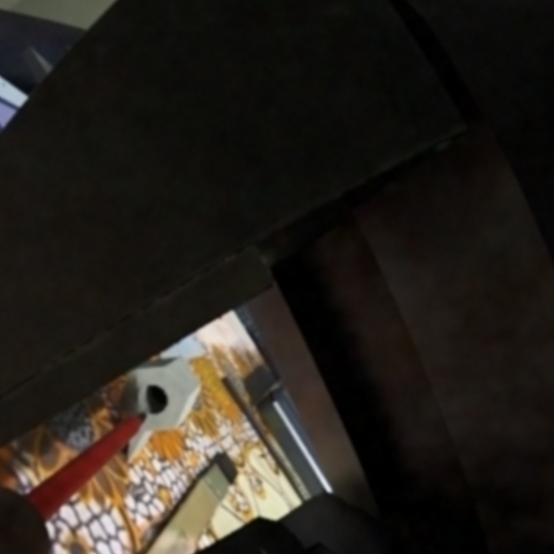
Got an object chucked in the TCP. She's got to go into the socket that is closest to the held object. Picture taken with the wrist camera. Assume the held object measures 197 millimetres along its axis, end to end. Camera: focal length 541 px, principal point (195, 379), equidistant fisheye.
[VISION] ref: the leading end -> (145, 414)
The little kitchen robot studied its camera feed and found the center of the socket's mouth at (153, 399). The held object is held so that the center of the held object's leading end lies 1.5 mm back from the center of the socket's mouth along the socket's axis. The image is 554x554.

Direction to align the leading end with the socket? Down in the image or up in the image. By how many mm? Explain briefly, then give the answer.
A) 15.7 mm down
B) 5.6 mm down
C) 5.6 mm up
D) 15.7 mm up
Leading end at (145, 414), socket at (153, 399)
Gap along the axis ≈ 1.5 mm
Pushed straight in, it lands at (146, 413)
Its miss has a component of 14.4 px down in the image
Scale that way ≈ 2.58 px/mm
Offset = 14.4 / 2.58 = 5.6 mm
Final answer: C
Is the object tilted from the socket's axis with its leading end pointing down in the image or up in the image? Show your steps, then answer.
Leading end at (145, 414)
50 mm back along its center line: (100, 448)
If it were straight, that would be at (98, 455)
The difference has a component of 7.9 px up in the image
At about 3.27 px/mm, that's 7.9 / 3.27 = 2.4 mm
Its rear end leans asin(2.4 / 50) = 3° that way, so its leading end points down in the image
Final answer: down
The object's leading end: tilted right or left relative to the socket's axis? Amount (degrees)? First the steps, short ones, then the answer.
Leading end at (145, 414)
50 mm back along its center line: (100, 448)
If it were straight, that would be at (98, 455)
The difference has a component of 2.3 px right
At about 3.22 px/mm, that's 2.3 / 3.22 = 0.7 mm
Its rear end leans asin(0.7 / 50) = 1° that way, so its leading end points left
Final answer: left, 1 deg
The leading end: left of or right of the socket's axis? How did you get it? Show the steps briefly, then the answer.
Leading end at (145, 414), socket at (153, 399)
Gap along the axis ≈ 1.5 mm
Pushed straight in, it lands at (146, 413)
Its miss has a component of 6.8 px left
Scale that way ≈ 2.55 px/mm
Offset = 6.8 / 2.55 = 2.7 mm
Final answer: left
